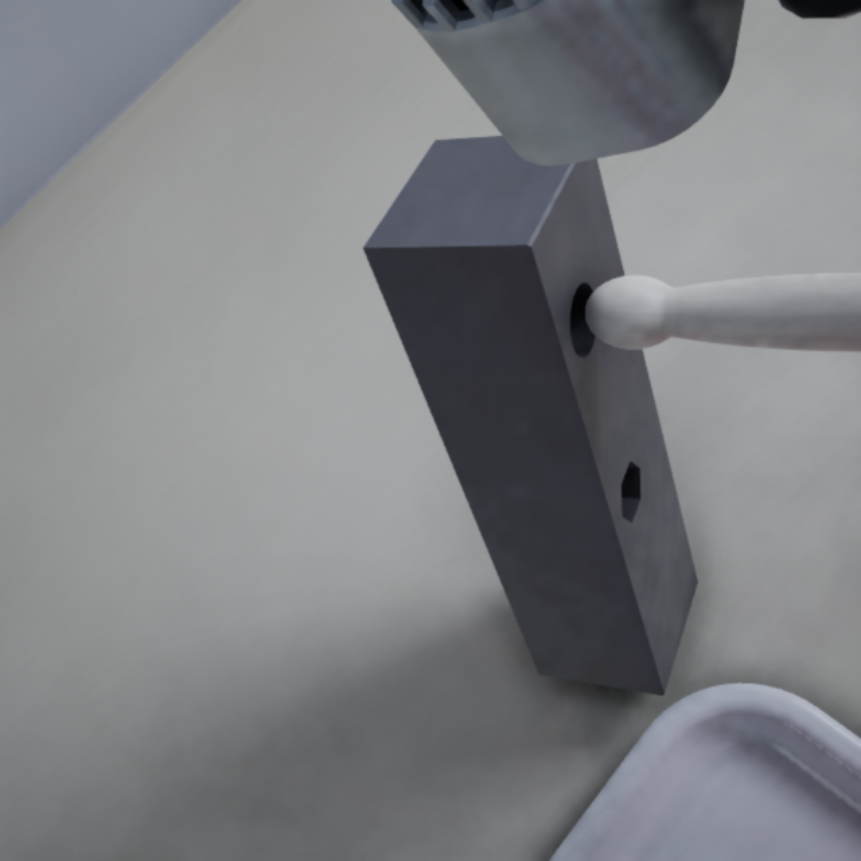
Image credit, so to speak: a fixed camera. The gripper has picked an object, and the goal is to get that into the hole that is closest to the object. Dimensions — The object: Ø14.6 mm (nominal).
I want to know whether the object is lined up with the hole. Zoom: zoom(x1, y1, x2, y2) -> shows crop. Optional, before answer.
zoom(430, 120, 790, 480)
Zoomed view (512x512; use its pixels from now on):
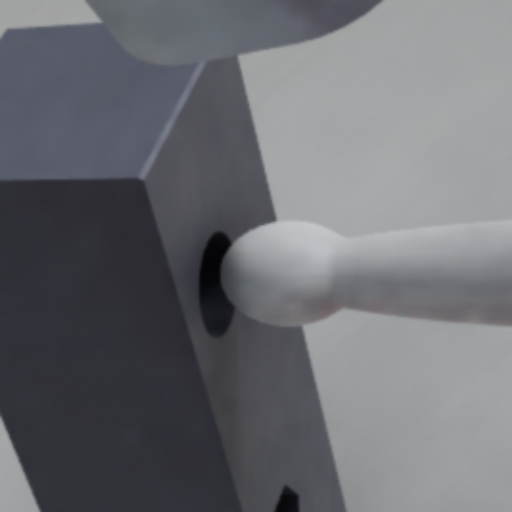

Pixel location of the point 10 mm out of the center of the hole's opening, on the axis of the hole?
[285, 286]

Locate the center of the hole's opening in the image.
[218, 285]

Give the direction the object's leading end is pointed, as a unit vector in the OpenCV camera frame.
[-0.88, -0.05, 0.48]

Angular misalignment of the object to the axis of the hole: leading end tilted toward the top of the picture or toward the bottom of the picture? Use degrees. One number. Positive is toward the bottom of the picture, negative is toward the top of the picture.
+0.6

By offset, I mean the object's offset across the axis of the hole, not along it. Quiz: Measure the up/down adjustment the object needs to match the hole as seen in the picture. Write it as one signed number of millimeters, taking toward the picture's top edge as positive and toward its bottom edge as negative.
-1.6 mm

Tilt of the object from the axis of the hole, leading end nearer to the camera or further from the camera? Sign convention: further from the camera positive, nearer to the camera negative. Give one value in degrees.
+0.2

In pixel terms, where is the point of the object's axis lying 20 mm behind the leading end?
[361, 273]

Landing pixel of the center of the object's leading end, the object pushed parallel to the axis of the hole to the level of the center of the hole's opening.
[212, 273]

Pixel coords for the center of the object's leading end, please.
[222, 273]

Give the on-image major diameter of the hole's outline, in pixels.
107 px

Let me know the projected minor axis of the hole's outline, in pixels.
38 px

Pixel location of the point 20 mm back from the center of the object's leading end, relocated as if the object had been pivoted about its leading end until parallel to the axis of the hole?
[361, 275]

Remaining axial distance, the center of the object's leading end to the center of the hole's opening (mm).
1.5 mm

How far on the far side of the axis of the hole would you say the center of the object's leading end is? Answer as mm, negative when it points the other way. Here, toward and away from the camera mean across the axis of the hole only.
-2.5

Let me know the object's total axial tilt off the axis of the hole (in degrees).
0.6°
